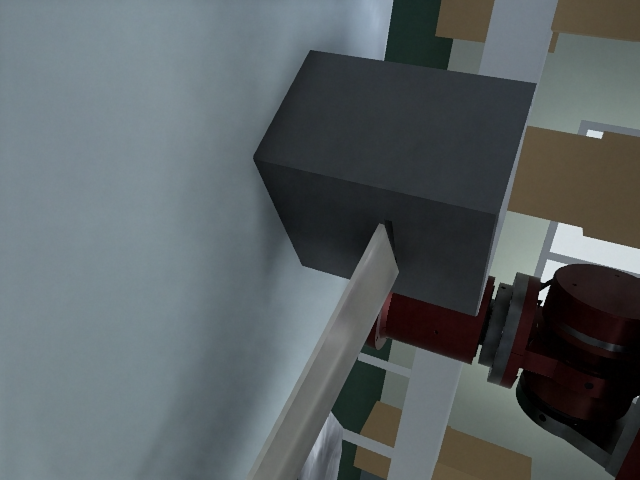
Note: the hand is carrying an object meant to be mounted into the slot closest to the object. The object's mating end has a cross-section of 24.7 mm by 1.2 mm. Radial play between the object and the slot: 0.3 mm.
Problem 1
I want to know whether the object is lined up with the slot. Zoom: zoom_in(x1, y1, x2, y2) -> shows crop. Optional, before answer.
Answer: zoom_in(180, 90, 570, 480)
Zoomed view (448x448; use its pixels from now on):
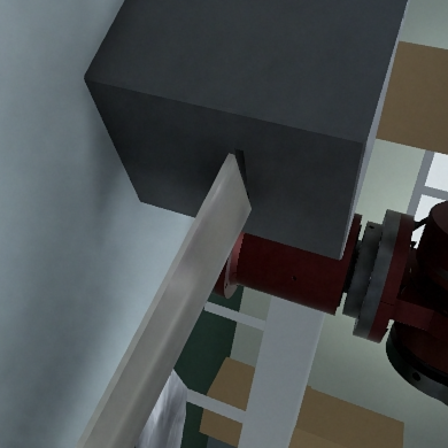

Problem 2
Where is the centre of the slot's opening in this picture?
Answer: (242, 180)

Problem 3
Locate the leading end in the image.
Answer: (242, 181)

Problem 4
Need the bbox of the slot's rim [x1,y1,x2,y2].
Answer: [234, 148, 250, 207]

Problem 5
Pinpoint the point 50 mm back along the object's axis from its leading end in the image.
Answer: (127, 410)

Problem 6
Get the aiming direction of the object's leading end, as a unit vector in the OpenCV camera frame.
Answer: [0.46, -0.81, 0.37]

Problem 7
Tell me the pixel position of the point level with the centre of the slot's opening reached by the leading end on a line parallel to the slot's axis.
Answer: (244, 176)

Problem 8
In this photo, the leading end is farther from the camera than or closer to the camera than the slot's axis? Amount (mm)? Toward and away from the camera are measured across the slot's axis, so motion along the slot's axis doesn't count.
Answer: closer, 1.8 mm

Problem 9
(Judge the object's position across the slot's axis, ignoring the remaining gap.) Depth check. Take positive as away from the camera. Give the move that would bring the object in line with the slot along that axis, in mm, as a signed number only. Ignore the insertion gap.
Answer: +1.8

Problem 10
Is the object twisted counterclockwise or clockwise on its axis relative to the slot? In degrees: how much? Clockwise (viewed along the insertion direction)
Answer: counterclockwise, 4 degrees

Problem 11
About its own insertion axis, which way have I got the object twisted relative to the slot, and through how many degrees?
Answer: Counterclockwise, through 4 degrees.

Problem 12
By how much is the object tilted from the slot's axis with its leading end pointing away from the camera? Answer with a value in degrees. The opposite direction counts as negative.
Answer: -1

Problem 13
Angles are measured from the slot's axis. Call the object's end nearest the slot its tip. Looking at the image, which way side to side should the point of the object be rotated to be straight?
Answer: Left

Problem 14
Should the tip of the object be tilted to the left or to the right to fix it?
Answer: The tip should be tilted to the left.
